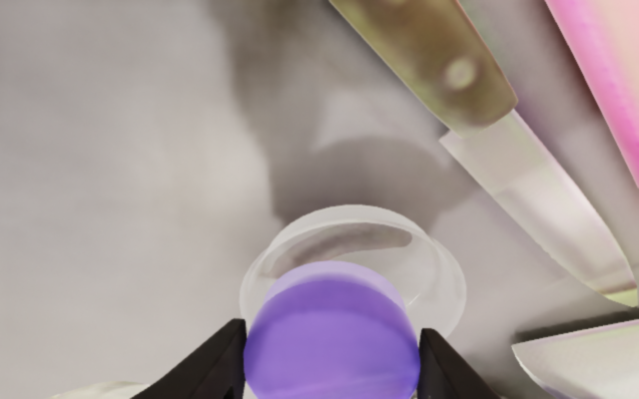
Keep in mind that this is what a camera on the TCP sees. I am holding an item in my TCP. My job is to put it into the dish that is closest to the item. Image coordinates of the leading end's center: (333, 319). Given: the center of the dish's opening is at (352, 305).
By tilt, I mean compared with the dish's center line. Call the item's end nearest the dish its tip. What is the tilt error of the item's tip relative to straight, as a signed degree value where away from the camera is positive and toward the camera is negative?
+8°
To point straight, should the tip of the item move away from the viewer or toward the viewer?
toward
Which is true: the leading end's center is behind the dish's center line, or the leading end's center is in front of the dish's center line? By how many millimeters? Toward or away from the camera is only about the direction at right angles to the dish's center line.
0 mm
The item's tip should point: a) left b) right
a
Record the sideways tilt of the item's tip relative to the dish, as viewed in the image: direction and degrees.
Right, 3°
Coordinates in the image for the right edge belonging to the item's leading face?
(406, 318)
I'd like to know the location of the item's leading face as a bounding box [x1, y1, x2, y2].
[261, 261, 406, 370]
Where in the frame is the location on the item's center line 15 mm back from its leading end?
(330, 363)
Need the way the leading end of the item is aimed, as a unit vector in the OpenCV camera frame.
[0.06, -0.47, 0.88]
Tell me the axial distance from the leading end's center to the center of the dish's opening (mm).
5 mm
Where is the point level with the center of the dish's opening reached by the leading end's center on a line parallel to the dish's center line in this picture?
(332, 305)
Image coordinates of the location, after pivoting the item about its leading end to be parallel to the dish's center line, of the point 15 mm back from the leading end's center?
(335, 369)
